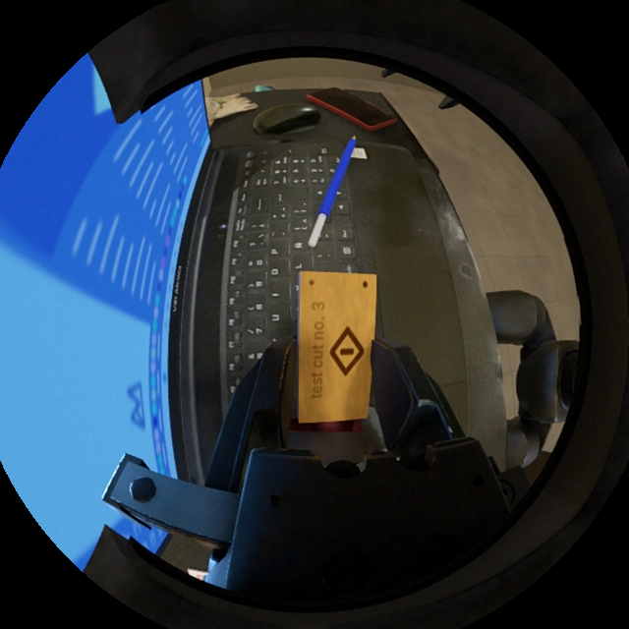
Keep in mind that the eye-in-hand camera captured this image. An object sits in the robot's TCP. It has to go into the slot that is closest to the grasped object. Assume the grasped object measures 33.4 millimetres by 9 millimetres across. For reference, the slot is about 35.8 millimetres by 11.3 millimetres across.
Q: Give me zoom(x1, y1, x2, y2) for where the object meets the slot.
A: zoom(210, 240, 450, 480)
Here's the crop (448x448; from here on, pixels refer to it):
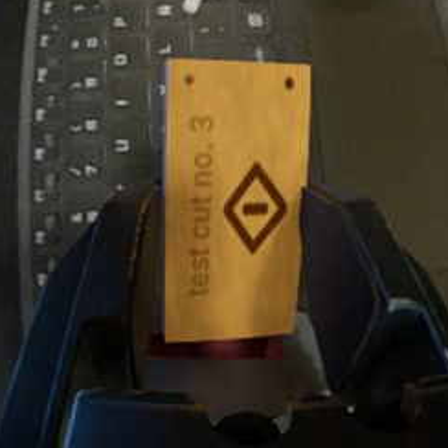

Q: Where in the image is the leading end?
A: (227,330)

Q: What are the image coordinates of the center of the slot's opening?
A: (207,346)

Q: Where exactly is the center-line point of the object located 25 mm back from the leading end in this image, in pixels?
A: (232,242)

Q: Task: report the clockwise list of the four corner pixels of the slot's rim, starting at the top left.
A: (141,333), (269,335), (276,357), (138,355)

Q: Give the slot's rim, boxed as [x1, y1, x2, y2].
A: [138, 333, 276, 357]

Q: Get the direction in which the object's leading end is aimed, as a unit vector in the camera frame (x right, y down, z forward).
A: [-0.02, 1.00, 0.10]

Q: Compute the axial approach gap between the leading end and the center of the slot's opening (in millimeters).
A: 5.9 mm

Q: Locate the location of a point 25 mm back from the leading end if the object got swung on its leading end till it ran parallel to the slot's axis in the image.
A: (234,243)

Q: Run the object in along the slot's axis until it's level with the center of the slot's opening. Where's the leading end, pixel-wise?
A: (225,348)

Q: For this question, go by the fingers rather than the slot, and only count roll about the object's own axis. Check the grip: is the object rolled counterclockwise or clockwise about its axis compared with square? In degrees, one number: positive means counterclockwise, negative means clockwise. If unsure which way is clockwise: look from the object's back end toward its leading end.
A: 9

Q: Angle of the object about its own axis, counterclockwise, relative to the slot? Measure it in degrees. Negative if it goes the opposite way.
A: 7

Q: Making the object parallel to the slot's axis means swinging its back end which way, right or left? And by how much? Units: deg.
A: right, 1 degree

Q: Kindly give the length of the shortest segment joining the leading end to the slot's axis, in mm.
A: 5.1 mm
